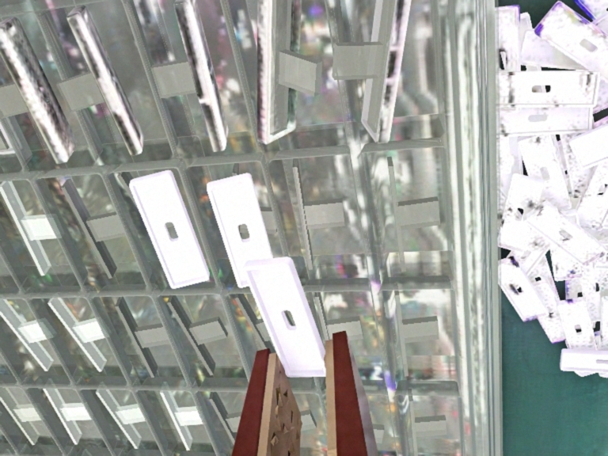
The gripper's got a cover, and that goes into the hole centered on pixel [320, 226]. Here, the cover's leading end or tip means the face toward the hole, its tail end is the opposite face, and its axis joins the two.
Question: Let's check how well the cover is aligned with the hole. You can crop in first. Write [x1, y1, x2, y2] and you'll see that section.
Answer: [130, 50, 500, 420]
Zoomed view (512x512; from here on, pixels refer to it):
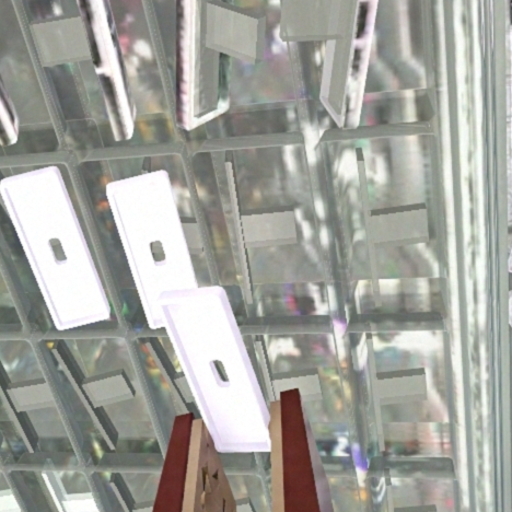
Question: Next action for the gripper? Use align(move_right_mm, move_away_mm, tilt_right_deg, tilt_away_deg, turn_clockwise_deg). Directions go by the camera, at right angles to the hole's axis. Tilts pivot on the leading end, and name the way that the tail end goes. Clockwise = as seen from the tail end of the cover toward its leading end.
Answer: align(1.1, -12.1, 4, 0, 6)
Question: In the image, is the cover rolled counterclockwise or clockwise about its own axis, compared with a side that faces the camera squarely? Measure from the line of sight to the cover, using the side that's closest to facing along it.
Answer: counterclockwise
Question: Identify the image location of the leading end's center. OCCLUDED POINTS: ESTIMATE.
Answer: (222, 368)
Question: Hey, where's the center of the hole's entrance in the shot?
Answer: (263, 243)
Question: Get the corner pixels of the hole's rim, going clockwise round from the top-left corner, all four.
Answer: (188, 153), (303, 144), (331, 325), (230, 327)
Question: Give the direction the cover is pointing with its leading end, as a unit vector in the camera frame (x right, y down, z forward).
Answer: [0.25, -0.55, 0.80]
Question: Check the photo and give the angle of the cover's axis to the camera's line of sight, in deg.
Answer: 45 degrees
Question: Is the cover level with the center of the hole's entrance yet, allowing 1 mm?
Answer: no
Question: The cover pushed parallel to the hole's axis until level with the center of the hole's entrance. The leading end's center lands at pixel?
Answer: (245, 289)
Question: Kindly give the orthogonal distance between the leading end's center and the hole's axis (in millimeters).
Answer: 12.2 mm
